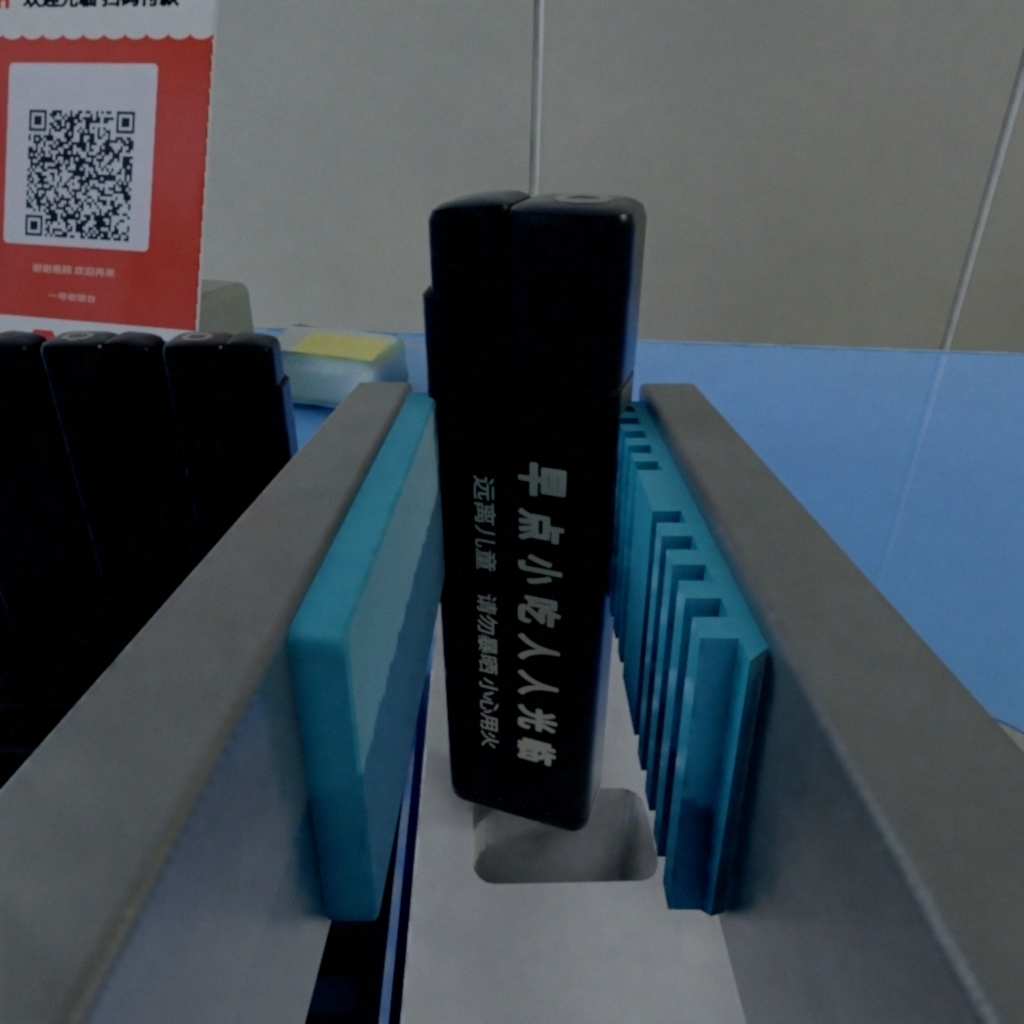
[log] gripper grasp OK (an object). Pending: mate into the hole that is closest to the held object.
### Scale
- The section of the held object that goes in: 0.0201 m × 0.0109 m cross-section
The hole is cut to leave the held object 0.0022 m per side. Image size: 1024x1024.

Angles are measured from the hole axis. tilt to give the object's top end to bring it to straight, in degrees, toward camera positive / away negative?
-2°

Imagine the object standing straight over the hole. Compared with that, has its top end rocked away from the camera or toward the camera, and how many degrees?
Toward the camera, 2 degrees.

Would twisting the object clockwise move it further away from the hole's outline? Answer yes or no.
Yes

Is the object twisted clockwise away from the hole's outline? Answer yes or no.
Yes

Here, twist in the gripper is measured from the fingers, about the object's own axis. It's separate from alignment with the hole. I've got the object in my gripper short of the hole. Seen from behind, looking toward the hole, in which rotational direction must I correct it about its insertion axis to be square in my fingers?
Counter-clockwise

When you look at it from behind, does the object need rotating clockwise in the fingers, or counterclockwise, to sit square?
counterclockwise

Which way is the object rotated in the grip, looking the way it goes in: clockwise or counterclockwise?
clockwise

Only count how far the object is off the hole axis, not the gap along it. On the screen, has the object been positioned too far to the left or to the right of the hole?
It has been positioned too far to the left.

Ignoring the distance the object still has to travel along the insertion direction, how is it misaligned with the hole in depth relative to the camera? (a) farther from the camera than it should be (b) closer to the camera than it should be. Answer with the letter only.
a

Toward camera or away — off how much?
5 mm away from the camera.

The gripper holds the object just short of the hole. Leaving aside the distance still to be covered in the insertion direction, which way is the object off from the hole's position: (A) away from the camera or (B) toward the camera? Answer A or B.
A
